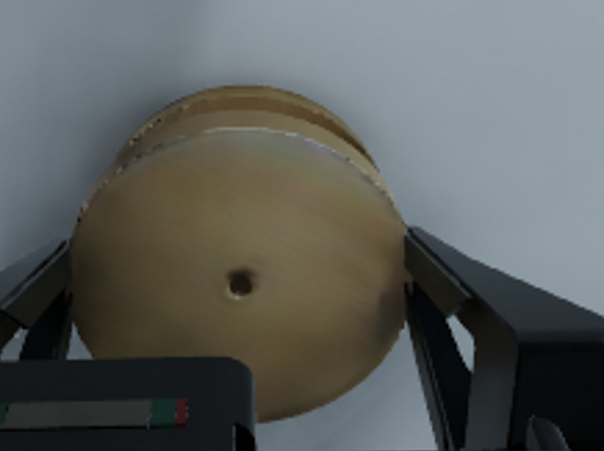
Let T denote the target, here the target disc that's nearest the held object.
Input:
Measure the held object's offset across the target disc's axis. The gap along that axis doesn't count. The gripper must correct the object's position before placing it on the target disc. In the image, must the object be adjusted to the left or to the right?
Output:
To the right
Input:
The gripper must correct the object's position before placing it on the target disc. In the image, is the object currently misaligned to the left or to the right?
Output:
To the left
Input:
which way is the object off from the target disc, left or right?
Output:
left
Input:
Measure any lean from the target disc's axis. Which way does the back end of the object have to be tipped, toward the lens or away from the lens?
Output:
Toward the lens
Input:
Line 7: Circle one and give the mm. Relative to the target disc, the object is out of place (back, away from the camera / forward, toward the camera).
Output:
Forward, toward the camera, 4.6 mm
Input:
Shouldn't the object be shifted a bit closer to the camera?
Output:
No
